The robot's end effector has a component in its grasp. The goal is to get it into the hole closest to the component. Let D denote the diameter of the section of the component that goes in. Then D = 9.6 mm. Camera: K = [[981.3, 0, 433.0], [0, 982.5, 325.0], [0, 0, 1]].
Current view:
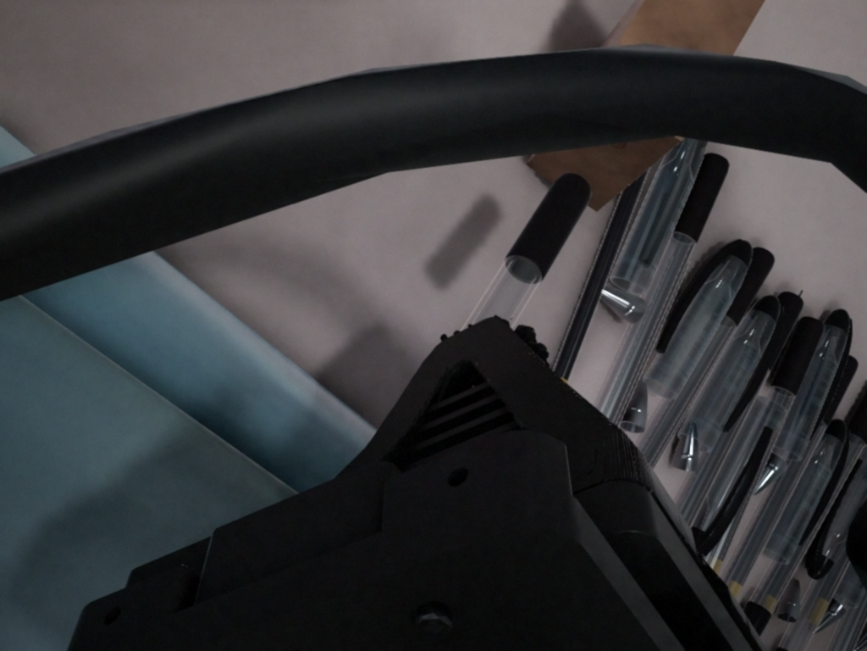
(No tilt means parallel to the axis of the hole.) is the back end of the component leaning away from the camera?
no
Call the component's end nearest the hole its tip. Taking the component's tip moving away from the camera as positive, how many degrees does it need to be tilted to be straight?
-16°
